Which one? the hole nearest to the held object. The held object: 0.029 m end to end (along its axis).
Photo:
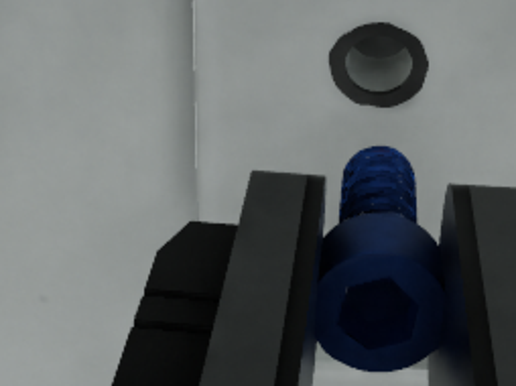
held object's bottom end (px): (378, 178)
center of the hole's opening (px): (378, 65)
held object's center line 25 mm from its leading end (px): (379, 294)
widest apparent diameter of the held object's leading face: 73 px
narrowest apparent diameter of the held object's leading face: 65 px
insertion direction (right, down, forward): [0.05, -0.57, 0.82]
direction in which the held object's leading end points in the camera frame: [0.05, -0.42, 0.90]
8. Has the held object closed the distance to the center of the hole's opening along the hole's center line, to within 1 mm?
no
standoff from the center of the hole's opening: 26 mm
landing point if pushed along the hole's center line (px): (380, 64)
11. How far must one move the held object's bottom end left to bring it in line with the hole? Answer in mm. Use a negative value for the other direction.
0
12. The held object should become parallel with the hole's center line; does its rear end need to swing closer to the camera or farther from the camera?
farther
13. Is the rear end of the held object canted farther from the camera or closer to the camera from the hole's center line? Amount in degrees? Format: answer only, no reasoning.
closer, 10°
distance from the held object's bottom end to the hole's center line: 0 mm
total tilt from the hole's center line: 10°
